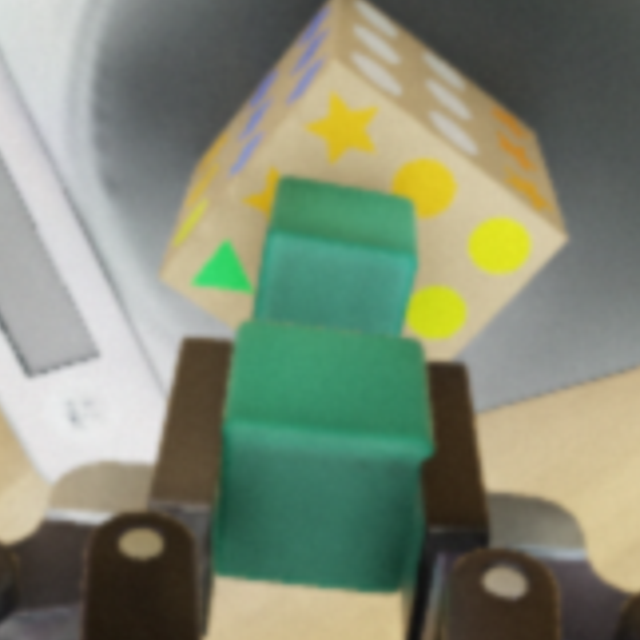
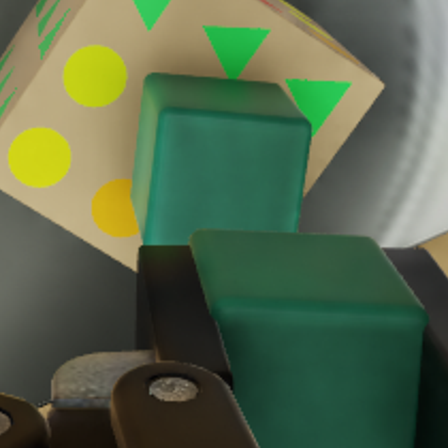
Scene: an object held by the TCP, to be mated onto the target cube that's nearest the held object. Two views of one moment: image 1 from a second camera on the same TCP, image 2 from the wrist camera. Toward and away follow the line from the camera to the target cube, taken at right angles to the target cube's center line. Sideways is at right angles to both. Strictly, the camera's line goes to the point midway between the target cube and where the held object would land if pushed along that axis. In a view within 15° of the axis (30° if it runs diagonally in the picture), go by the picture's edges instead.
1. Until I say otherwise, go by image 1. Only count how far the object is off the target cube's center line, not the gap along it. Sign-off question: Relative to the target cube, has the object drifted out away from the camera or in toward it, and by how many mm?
In toward the camera, 5.4 mm

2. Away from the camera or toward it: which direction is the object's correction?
Away from the camera.

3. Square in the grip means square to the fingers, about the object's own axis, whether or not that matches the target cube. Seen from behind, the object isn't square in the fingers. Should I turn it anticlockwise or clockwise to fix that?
anticlockwise

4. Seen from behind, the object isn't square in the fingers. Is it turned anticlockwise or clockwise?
clockwise

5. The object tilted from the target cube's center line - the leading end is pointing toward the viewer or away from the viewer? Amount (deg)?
1° toward

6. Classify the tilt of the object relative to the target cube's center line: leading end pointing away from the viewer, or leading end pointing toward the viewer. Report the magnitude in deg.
1° toward

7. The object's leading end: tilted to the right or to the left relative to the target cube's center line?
Left

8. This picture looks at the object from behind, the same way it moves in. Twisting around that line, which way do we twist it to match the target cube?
Clockwise.

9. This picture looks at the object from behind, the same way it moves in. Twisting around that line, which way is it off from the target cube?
Counterclockwise.

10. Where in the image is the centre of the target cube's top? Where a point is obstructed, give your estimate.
[330, 312]

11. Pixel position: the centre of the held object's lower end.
[320, 400]

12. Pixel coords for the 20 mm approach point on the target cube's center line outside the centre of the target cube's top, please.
[325, 376]

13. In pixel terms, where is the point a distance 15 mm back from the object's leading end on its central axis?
[318, 466]

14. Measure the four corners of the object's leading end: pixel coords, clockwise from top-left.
[238, 312], [425, 334], [395, 480], [223, 461]

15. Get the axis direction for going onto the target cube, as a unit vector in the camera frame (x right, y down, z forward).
[0.05, -0.48, 0.88]

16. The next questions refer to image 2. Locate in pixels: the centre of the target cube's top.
[228, 190]

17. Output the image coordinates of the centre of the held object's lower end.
[274, 316]

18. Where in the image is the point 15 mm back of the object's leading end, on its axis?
[296, 367]

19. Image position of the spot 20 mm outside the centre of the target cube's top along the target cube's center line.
[252, 237]

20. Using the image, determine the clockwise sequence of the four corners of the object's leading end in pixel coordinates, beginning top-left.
[188, 223], [376, 232], [358, 405], [175, 397]

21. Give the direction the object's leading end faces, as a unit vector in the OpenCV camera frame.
[0.00, -0.19, 0.98]

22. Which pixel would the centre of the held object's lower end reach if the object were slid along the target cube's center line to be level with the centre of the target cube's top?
[230, 221]

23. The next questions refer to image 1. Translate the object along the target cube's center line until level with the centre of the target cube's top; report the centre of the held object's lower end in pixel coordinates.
[330, 284]
